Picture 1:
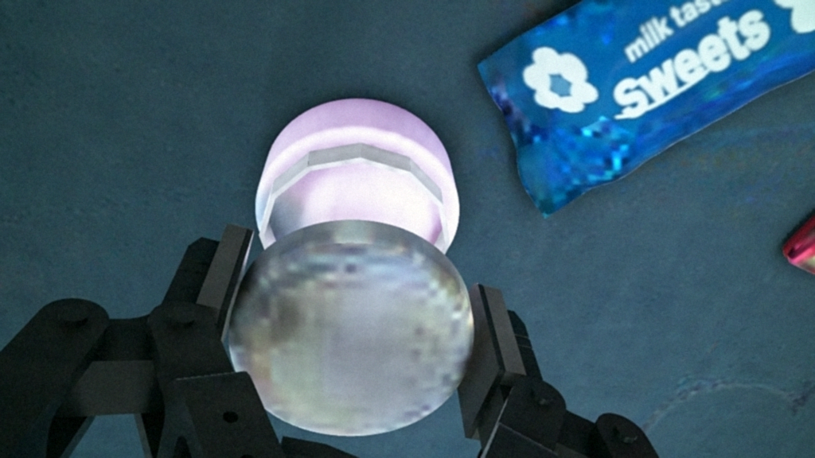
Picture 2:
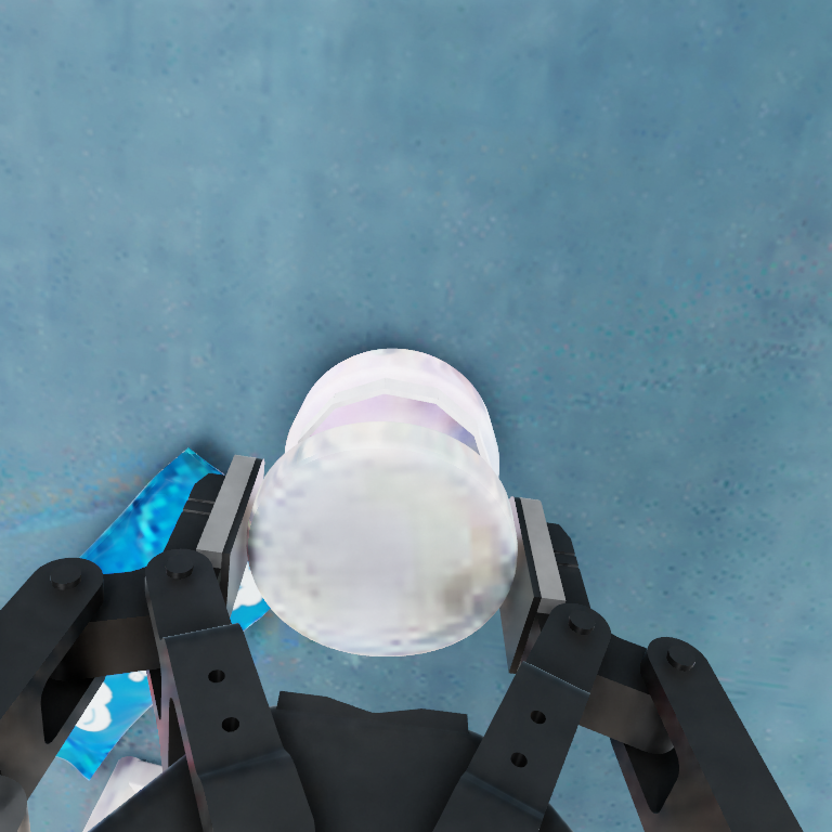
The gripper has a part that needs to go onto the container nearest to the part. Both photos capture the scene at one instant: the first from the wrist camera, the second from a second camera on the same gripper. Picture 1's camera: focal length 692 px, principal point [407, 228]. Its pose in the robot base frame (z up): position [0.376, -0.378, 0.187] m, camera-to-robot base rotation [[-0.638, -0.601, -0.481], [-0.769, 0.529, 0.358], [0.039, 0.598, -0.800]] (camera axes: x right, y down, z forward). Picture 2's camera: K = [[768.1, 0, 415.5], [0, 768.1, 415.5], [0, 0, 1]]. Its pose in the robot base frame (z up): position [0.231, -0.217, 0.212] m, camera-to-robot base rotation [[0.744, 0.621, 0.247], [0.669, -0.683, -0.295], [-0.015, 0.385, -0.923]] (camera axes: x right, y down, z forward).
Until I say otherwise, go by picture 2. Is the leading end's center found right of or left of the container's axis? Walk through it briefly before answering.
Leading end at [384, 533], container at [391, 483]
Gap along the axis ≈ 30.4 mm
Pushed straight on, it lands at [390, 473]
Its miss has a component of 2.5 px left
Scale that way ≈ 3.76 px/mm
Offset = 2.5 / 3.76 = 0.7 mm
=> Left
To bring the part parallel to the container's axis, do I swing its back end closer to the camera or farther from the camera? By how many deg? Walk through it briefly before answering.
If it were straight, the part would be seen about 32° from end-on
It's seen about 38° from end-on
Its back end leans 38 - 32 = 6° farther from the camera, so its leading end points closer to the camera
=> Closer, 6 degrees
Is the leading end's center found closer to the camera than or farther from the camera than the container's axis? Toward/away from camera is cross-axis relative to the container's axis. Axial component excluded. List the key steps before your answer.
Picture 2: leading end at [384, 533], container at [391, 483]
Picture 1: leading end at [353, 322], container at [355, 240]
Let g be the gap along the axis, d the offset away from picture 2's camera, and s the offset to the right in picture 2
s ≈ -0.7 mm
In picture 2 it looks 11.6 mm out along the axis: 0.47 g + 0.88 d = 11.6
In picture 1 it looks 20.9 mm out along the axis: 0.61 g - 0.78 d - 0.14 s = 20.9
Solving: g = 30.3 mm, d = -3.0 mm
=> Closer
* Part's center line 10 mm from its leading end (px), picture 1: [352, 348]
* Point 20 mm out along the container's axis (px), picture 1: [353, 286]
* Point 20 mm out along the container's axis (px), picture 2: [387, 521]
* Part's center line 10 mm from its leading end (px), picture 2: [381, 562]
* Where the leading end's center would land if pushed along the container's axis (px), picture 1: [355, 248]
